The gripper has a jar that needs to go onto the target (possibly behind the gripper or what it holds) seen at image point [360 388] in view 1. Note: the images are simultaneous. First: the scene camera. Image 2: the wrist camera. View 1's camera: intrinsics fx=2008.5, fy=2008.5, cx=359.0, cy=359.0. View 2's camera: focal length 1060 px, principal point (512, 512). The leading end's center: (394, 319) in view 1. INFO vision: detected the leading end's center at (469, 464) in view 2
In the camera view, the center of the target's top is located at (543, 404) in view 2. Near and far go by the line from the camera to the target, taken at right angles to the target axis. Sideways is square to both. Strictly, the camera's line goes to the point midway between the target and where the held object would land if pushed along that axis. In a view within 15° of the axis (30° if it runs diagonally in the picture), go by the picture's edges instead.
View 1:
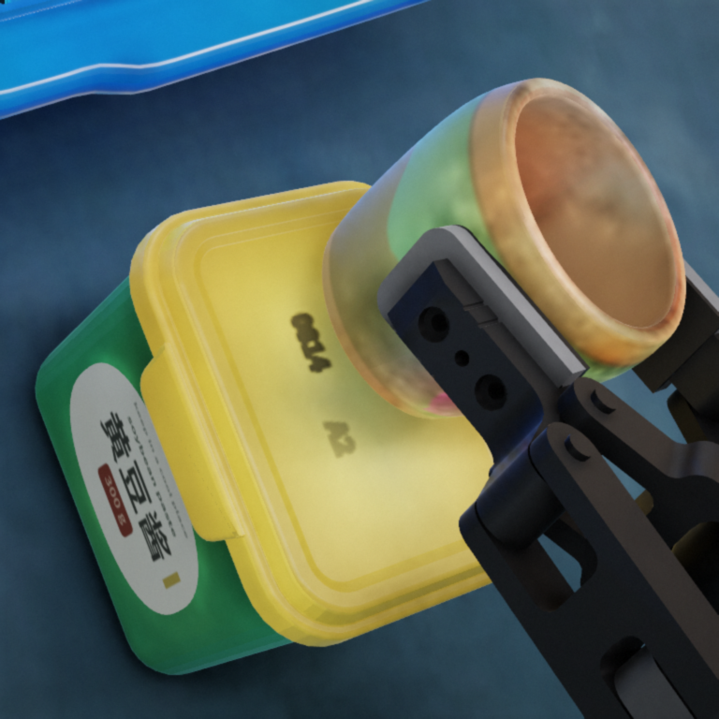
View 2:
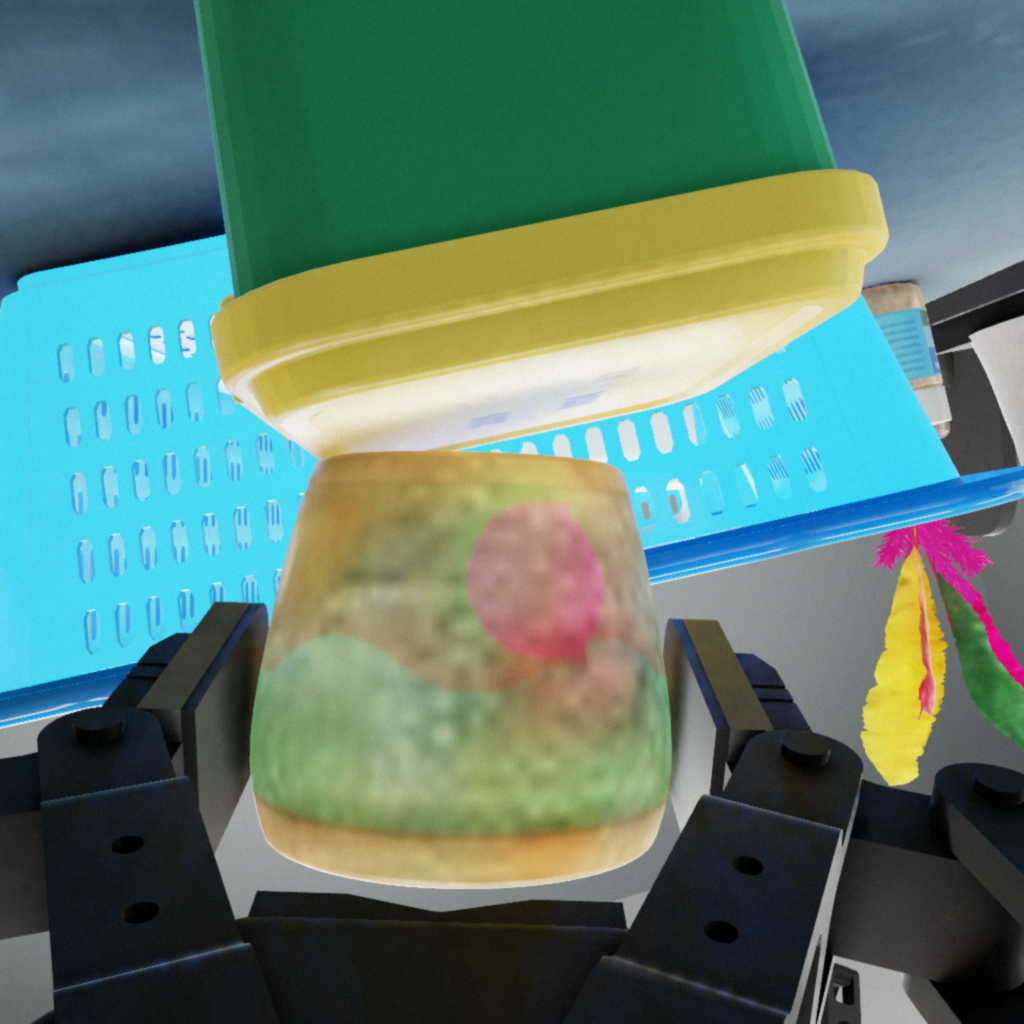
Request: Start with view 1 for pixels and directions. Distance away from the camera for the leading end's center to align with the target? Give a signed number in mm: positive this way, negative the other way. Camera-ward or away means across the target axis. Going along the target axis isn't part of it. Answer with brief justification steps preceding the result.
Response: View 1: leading end at (394, 319), target at (360, 388)
View 2: leading end at (469, 464), target at (543, 404)
Let g be the gap along the axis, d the offset away from view 1's camera, and s the offset downward in view 1
s ≈ -8.5 mm
In view 1 it looks 13.1 mm out along the axis: 0.66 g + 0.75 d + 0.01 s = 13.1
In view 2 it looks 6.1 mm out along the axis: 0.99 g + 0.01 d - 0.12 s = 6.1
Solving: g = 5.0 mm, d = 13.2 mm
So: -13.2
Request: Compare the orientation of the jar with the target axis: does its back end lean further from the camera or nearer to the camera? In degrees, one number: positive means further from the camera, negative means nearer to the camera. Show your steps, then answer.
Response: If it were straight, the jar would be seen about 43° from end-on
It's seen about 57° from end-on
Its back end leans 57 - 43 = 14° further from the camera, so its leading end points nearer to the camera
So: +14
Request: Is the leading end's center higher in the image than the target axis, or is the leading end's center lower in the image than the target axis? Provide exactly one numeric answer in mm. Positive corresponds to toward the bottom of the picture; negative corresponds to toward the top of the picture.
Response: -8.5
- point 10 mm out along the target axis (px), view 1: (389, 372)
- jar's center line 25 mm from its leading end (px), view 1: (488, 268)
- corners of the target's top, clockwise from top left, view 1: (153, 225), (401, 176), (552, 540), (314, 631)
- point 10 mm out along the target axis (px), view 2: (559, 475)
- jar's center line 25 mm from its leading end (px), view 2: (465, 635)
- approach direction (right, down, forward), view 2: [-0.22, -0.98, 0.02]
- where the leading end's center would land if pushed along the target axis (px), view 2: (462, 430)
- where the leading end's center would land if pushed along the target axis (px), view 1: (380, 328)
